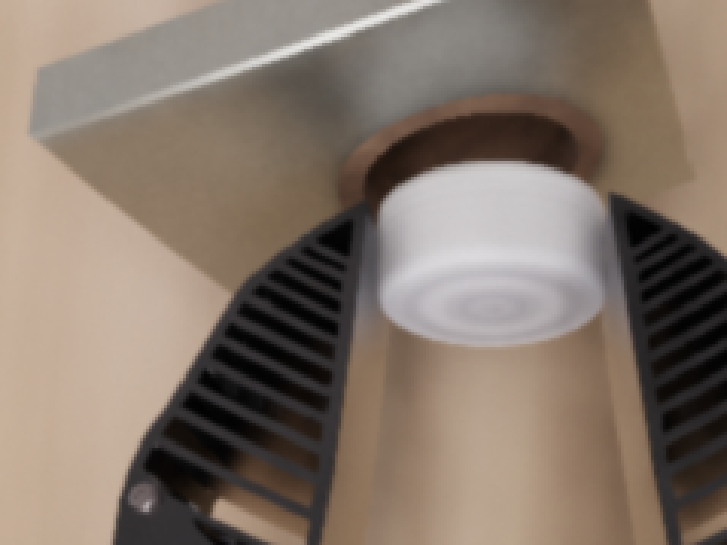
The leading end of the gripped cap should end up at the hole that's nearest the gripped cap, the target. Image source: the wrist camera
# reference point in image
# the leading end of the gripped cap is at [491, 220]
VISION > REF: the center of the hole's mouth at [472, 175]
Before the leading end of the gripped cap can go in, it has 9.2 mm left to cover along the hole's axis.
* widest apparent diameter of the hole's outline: 219 px
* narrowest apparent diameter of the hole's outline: 111 px
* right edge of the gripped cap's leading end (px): [604, 210]
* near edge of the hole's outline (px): [458, 116]
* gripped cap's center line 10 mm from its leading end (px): [492, 284]
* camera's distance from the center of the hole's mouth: 14.2 cm
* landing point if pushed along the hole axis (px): [478, 165]
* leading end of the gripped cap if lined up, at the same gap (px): [485, 230]

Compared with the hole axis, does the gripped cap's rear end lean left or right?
left

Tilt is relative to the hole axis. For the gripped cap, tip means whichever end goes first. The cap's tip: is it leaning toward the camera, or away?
away

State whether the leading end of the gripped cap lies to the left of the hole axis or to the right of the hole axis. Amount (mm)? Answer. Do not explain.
1.2 mm right

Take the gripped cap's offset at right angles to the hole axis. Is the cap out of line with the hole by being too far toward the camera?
Yes

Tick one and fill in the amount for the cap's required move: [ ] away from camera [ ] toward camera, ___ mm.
Away from camera, 2.5 mm
